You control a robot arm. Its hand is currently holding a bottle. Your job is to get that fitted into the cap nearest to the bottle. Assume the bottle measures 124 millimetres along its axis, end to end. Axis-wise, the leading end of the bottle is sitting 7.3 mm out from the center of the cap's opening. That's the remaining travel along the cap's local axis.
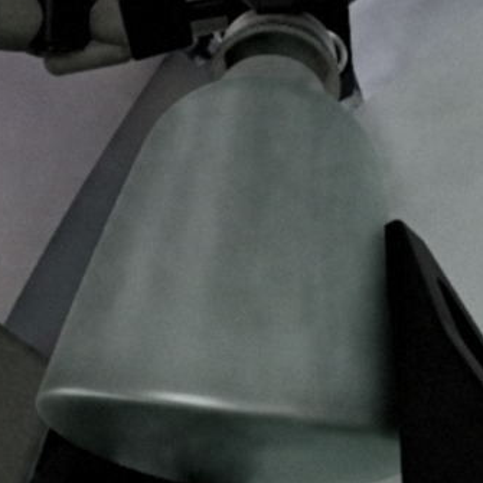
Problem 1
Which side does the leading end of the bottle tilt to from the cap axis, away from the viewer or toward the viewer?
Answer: toward
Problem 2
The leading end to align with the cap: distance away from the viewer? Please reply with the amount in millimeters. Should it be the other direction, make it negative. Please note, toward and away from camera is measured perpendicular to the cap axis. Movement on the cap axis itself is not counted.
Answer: -3.4
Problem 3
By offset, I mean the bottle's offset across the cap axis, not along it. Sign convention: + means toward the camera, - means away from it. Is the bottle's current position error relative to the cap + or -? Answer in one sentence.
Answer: The error is -.
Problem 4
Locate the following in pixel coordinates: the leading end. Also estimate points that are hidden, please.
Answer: (270, 105)
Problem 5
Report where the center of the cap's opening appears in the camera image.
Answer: (273, 88)
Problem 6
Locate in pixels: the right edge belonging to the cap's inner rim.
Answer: (334, 96)
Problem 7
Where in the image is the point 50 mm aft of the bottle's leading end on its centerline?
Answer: (258, 200)
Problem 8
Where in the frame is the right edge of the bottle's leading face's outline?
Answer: (326, 112)
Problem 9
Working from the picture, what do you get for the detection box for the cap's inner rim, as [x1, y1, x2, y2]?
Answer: [213, 31, 334, 139]
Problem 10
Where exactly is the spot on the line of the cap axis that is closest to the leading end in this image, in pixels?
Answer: (272, 97)
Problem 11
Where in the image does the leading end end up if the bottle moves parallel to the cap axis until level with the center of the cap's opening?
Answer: (271, 95)
